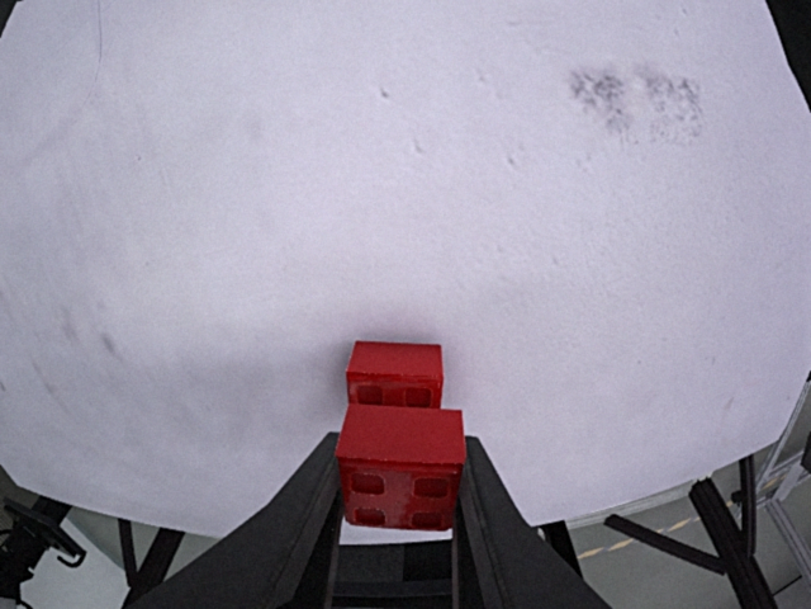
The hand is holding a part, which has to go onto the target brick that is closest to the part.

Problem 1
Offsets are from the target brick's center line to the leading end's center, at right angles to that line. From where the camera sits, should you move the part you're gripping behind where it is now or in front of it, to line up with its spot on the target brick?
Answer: Behind
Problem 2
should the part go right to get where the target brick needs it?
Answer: no
